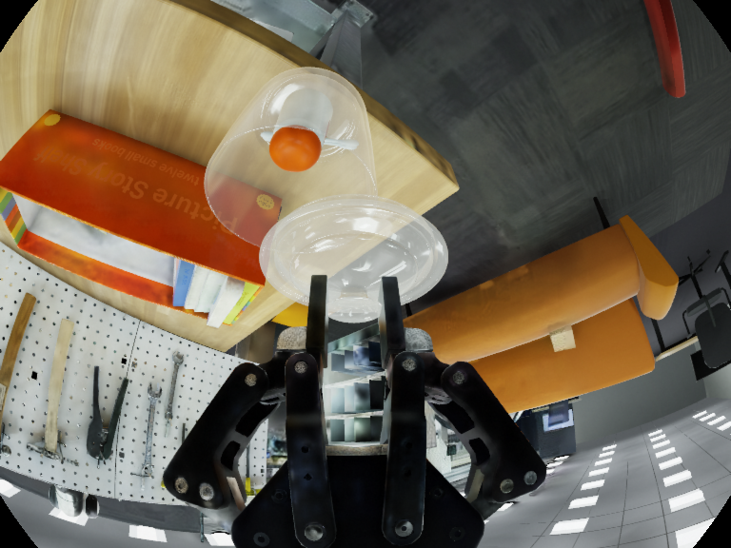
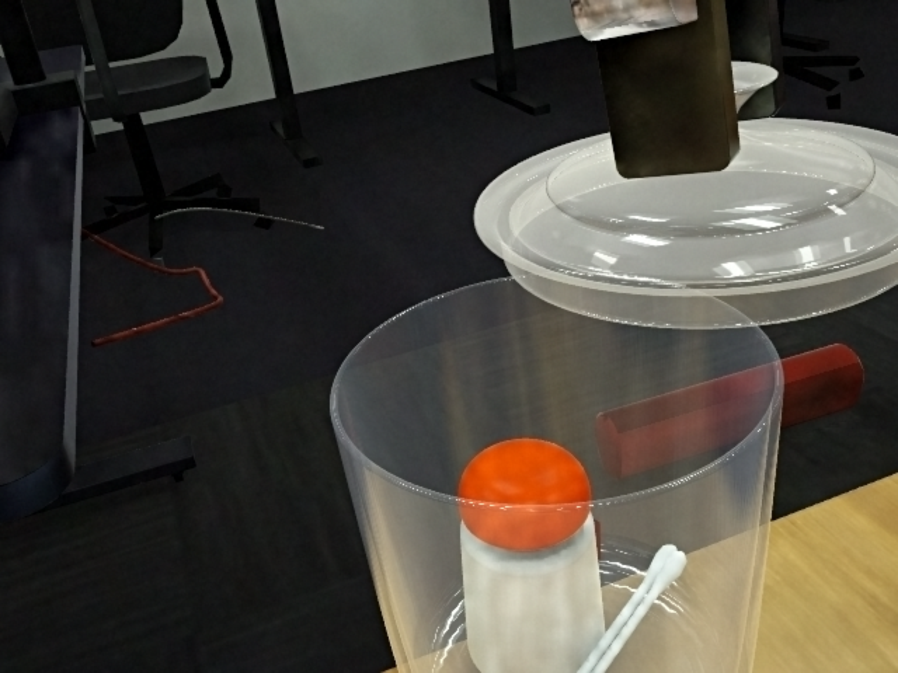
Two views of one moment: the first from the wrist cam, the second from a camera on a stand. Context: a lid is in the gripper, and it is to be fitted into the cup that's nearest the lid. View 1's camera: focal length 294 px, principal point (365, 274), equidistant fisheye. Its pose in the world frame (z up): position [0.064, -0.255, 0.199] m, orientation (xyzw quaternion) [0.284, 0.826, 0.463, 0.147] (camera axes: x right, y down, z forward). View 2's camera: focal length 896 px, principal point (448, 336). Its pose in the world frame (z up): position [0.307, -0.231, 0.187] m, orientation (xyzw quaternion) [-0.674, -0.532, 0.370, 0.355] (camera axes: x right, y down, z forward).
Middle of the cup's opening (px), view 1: (288, 202)
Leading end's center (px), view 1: (353, 254)
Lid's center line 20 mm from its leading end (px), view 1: (353, 287)
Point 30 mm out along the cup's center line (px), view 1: (278, 250)
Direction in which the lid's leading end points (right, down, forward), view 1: [-0.02, -0.84, 0.55]
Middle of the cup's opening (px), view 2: (548, 365)
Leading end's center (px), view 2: (703, 235)
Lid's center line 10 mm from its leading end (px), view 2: (702, 189)
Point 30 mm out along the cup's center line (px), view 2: (537, 227)
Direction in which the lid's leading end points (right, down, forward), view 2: [0.14, 0.88, 0.46]
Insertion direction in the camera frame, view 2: [0.12, 0.87, 0.47]
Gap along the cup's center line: 16.8 mm
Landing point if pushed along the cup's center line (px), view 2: (702, 307)
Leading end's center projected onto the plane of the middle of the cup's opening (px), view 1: (353, 229)
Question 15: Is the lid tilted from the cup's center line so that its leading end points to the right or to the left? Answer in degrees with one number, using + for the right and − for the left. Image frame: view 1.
0
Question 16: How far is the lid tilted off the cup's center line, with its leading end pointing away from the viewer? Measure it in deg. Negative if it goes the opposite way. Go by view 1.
1
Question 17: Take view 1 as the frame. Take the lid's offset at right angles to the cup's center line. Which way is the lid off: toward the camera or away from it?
Away from the camera, 16.5 mm.
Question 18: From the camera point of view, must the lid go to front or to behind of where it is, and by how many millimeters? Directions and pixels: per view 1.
To front, 16.5 mm
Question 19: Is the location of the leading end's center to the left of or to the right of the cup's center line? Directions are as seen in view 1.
Right
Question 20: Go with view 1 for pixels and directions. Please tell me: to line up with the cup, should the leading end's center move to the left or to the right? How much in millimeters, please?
Left, 35.7 mm
